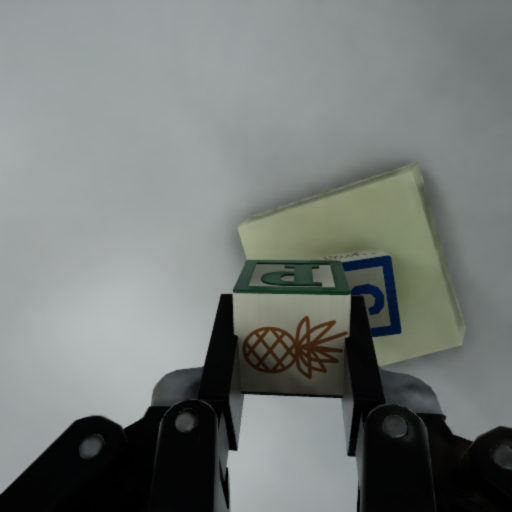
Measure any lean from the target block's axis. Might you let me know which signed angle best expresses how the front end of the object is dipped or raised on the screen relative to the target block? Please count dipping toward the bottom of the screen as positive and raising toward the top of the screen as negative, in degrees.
-8°
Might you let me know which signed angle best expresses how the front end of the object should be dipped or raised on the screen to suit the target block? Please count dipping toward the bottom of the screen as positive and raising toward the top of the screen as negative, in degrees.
+8°
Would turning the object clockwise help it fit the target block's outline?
No.
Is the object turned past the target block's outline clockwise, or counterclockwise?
clockwise
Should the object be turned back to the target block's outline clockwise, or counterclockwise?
counterclockwise
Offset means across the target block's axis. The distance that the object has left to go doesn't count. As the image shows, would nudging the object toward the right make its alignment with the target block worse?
No
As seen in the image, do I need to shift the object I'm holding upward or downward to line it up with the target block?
downward
